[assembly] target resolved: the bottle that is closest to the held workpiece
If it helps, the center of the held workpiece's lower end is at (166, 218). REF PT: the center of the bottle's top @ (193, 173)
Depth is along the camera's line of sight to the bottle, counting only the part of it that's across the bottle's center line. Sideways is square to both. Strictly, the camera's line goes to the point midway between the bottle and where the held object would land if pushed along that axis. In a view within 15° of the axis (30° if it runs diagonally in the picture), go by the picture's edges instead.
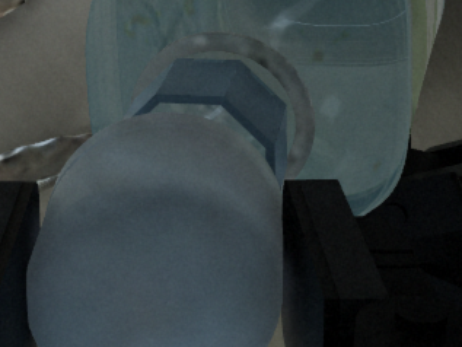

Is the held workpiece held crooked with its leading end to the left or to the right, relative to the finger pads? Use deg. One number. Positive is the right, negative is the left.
0
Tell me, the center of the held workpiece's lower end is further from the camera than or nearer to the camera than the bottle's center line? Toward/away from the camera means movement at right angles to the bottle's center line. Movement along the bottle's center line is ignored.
Nearer
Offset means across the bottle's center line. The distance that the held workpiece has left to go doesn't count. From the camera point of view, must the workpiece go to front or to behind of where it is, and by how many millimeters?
To behind, 3 mm
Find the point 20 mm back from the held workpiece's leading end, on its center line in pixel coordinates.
(167, 302)
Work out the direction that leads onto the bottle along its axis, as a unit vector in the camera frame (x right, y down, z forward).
[0.19, -0.25, 0.95]
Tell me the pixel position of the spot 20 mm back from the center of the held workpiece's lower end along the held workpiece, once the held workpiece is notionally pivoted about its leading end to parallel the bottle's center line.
(133, 294)
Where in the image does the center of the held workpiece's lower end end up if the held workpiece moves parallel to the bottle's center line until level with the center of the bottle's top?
(194, 153)
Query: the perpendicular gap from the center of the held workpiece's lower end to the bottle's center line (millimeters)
3 mm
